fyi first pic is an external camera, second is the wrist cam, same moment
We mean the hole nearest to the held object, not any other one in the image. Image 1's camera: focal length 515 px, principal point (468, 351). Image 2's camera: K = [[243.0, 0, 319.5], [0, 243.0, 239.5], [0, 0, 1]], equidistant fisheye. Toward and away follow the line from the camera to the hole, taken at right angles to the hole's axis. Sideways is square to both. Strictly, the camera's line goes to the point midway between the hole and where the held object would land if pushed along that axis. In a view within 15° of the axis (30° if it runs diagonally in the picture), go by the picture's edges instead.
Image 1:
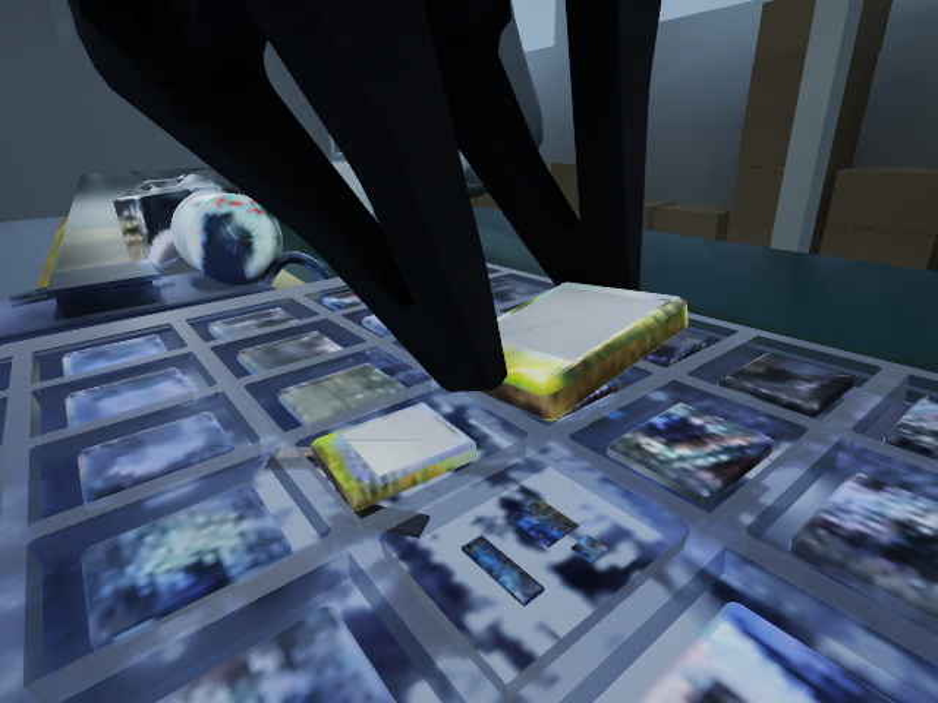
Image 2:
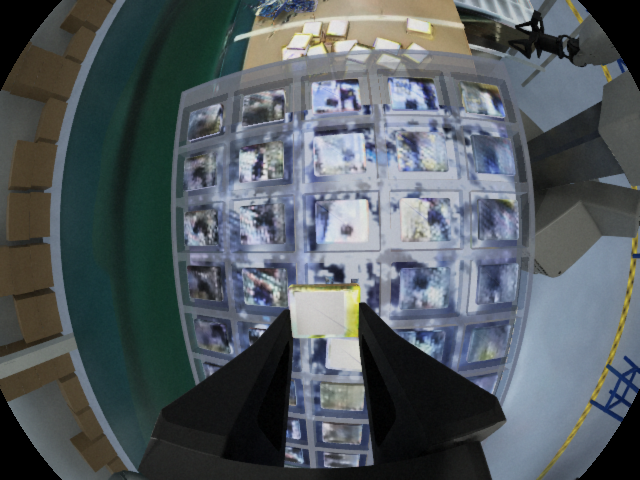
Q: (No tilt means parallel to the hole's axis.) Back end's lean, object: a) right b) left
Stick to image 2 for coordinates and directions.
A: a
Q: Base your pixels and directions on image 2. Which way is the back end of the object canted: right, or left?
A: It's canted right.
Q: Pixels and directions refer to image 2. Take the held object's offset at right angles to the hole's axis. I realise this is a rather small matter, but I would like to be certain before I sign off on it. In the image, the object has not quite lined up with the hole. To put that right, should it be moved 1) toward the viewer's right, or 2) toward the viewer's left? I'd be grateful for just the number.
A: 1
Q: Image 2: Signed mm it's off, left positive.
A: 4.9 mm
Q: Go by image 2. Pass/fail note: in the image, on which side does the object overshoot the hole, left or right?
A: Left
